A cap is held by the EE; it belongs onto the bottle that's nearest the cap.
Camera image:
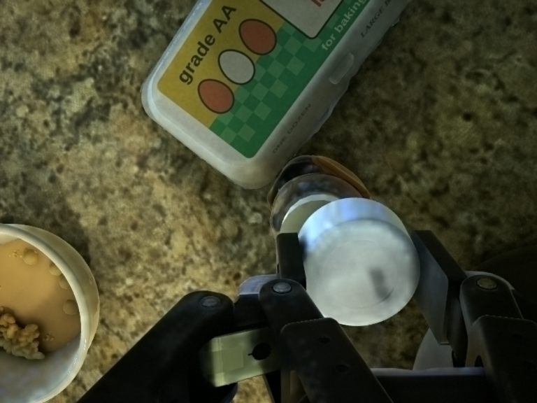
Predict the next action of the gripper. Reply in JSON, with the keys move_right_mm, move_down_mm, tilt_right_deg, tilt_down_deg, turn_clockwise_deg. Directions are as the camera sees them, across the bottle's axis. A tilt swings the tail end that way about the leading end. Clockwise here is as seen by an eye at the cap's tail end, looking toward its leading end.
{"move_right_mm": -11.5, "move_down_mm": 3.8, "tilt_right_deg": -5, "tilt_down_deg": -9, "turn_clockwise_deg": 0}
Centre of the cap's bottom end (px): (351, 251)
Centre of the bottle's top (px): (319, 241)
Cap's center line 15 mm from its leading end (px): (358, 269)
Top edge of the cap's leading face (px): (354, 197)
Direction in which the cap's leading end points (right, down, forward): [0.02, -0.32, 0.95]
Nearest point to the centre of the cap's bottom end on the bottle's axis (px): (319, 260)
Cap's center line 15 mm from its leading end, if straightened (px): (354, 263)
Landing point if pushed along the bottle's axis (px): (347, 233)
